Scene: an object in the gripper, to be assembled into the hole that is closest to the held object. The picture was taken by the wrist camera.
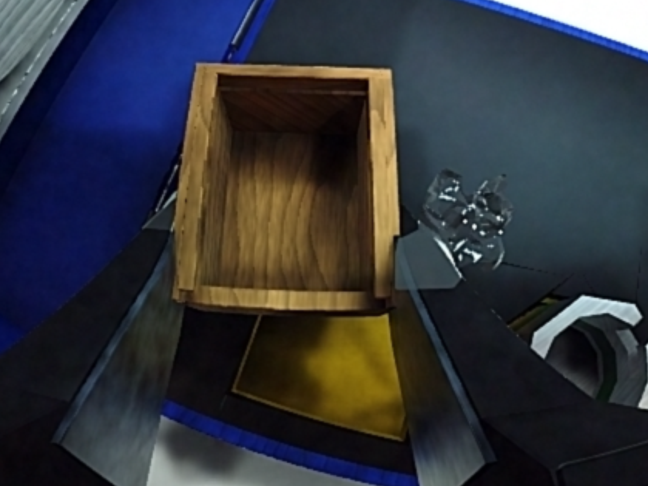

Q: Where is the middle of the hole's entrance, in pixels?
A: [348, 326]
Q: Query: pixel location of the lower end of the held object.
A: [291, 216]
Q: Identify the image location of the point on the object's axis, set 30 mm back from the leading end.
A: [287, 182]
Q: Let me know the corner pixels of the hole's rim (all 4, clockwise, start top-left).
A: [294, 204], [459, 252], [407, 446], [226, 393]
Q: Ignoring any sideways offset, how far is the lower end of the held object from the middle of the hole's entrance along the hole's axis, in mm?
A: Unclear when looking along the axis: roughly 0 to 10 mm. A look from the side would settle it.
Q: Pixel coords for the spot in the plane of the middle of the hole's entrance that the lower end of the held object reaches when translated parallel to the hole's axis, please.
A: [292, 223]
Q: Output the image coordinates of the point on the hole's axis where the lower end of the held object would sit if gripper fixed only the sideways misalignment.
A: [350, 325]
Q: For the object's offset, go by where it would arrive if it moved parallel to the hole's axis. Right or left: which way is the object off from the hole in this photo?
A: It's off to the left.
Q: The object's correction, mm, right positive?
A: 16 mm
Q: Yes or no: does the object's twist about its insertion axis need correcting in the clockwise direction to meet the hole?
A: Yes
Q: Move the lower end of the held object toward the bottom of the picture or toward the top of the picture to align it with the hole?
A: down
